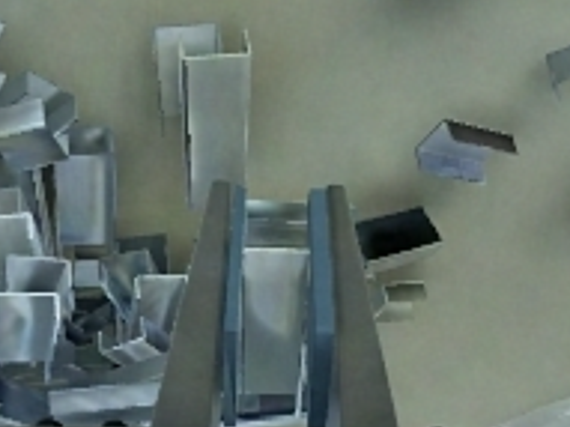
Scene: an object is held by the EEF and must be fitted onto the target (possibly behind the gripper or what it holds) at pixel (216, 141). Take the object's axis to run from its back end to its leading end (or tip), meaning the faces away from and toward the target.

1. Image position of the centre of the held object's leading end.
(273, 327)

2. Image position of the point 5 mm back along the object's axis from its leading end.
(273, 348)

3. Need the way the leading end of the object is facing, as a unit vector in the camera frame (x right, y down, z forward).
[-0.01, -0.80, 0.60]

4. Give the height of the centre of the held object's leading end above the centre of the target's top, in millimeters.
34 mm

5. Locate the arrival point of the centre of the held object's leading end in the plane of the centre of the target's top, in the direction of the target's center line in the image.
(249, 185)

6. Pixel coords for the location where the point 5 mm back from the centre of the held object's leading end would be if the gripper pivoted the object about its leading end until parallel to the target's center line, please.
(277, 350)

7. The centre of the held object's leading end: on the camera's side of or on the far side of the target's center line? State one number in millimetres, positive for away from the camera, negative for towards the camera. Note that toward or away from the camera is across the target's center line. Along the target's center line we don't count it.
17

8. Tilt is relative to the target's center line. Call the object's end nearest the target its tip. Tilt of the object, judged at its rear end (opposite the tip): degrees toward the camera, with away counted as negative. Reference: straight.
8°

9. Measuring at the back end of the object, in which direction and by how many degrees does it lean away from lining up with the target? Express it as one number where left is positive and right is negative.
+9°
